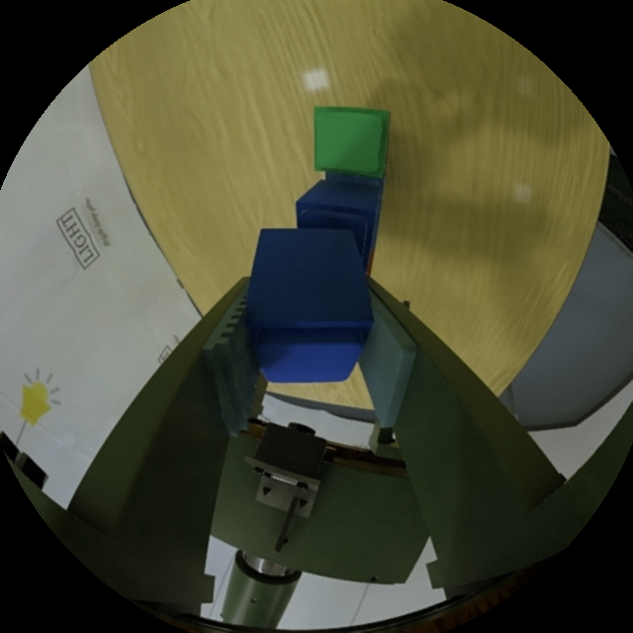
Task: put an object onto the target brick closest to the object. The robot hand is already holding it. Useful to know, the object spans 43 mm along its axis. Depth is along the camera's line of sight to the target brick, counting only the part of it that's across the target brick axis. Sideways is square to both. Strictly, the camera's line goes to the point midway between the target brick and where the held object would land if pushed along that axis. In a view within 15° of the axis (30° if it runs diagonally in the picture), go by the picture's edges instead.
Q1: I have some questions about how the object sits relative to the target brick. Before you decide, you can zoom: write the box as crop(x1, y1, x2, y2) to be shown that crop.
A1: crop(200, 170, 430, 400)
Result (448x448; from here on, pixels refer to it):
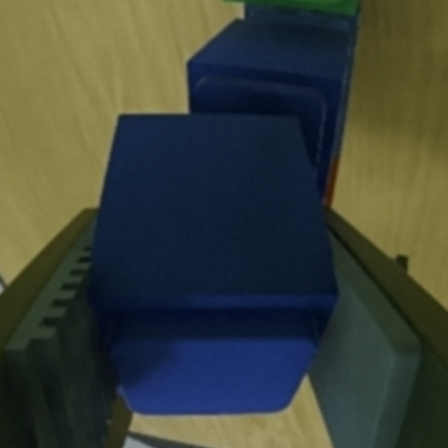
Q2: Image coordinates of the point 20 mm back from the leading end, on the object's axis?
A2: (207, 257)
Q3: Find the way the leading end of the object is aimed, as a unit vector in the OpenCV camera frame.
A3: [-0.05, -0.82, 0.58]
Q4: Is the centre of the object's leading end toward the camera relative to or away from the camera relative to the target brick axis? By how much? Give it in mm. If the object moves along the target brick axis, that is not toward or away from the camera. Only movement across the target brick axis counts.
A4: 6 mm away
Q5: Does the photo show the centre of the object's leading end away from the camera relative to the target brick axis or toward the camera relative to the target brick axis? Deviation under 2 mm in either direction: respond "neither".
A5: away
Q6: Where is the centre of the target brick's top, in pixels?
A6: (253, 148)
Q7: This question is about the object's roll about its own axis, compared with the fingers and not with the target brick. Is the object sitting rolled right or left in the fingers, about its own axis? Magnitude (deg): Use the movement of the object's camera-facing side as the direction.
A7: 1° right
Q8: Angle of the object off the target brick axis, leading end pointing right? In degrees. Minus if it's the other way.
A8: -20
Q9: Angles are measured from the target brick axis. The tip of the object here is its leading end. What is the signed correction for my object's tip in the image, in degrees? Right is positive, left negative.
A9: 20°
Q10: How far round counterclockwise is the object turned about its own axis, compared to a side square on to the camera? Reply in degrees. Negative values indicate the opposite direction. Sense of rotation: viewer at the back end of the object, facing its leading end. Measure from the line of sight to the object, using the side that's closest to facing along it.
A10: -3
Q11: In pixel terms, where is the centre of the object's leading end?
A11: (205, 179)
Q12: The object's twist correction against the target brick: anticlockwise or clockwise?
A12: The twist correction is anticlockwise.
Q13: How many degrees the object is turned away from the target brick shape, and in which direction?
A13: 4° clockwise
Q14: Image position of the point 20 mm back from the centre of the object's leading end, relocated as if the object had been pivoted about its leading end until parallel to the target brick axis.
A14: (168, 245)
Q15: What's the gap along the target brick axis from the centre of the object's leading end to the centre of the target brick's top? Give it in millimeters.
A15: 10 mm
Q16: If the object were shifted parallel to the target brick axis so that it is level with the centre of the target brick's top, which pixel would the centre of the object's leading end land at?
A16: (219, 155)
